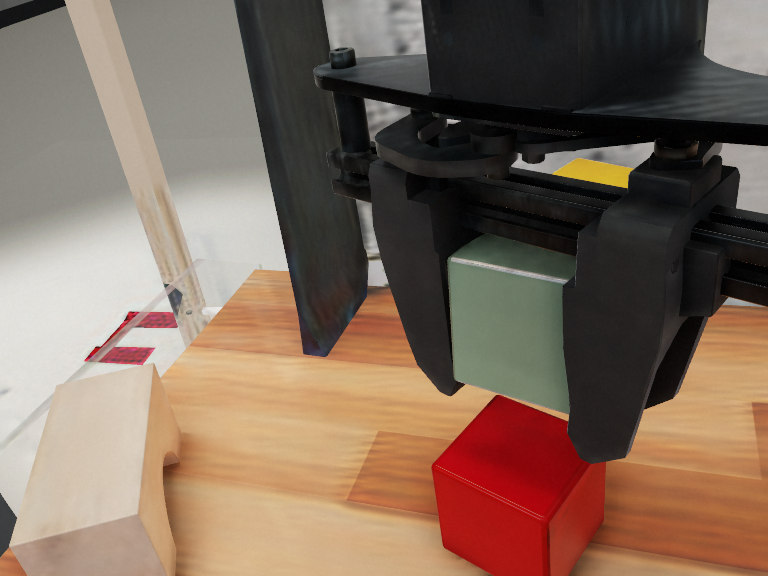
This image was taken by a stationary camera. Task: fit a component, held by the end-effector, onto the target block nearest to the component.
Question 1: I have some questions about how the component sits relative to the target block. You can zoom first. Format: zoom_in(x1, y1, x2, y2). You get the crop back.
zoom_in(298, 106, 768, 576)
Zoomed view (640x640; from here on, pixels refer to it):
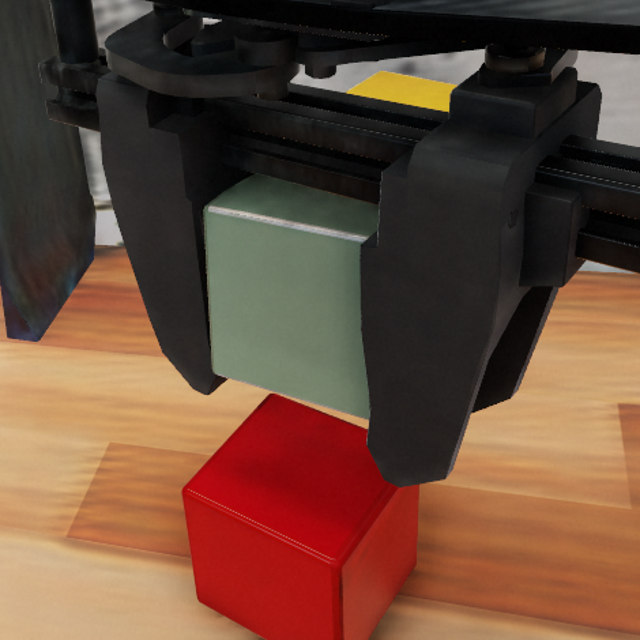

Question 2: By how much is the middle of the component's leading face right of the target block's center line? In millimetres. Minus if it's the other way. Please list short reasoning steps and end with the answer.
Lower end at (340, 351), target block at (300, 467)
Gap along the axis ≈ 24.4 mm
Pushed straight on, it lands at (343, 466)
Its miss has a component of 42.9 px right
Scale that way ≈ 6.07 px/mm
Offset = 42.9 / 6.07 = 7.1 mm
Final answer: 7.1

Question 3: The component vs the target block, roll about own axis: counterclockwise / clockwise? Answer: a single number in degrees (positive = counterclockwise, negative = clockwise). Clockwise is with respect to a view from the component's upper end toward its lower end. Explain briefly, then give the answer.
Across its lower end, its midline runs from (255, 329) to (434, 376)
Matched to the target block, that would run from (259, 325) to (430, 381)
So it's rolled about 5° counterclockwise
Final answer: 5

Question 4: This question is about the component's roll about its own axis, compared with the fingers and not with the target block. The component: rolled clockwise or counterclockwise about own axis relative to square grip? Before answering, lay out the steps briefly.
Across its lower end, its midline runs from (255, 329) to (434, 376)
Square in the fingers, that would run from (262, 322) to (427, 384)
So it's rolled about 9° counterclockwise
Final answer: Counterclockwise

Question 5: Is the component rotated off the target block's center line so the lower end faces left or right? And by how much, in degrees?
Left, 2°

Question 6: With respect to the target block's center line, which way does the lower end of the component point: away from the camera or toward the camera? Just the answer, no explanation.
Toward

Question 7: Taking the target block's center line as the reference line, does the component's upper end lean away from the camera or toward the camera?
Away
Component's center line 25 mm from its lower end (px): (342, 204)
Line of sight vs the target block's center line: 45°
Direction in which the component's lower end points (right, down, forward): [0.09, 0.89, 0.45]
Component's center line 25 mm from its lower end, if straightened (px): (336, 212)
